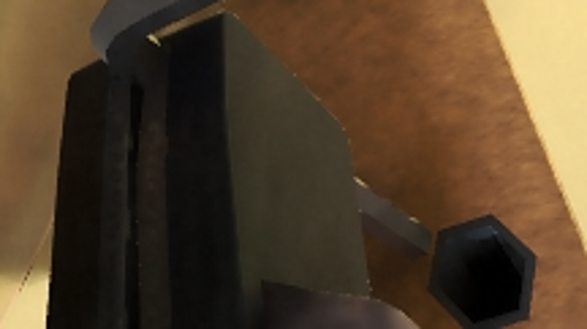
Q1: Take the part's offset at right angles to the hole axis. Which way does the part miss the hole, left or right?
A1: left
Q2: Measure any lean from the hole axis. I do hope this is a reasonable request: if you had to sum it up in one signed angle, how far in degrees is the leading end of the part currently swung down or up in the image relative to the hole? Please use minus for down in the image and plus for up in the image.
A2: +2°
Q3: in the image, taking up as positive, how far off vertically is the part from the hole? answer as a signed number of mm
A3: +4 mm
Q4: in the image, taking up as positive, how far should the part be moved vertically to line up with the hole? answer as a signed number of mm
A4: -4 mm
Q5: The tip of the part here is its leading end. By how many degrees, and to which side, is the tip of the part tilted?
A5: 9° to the right
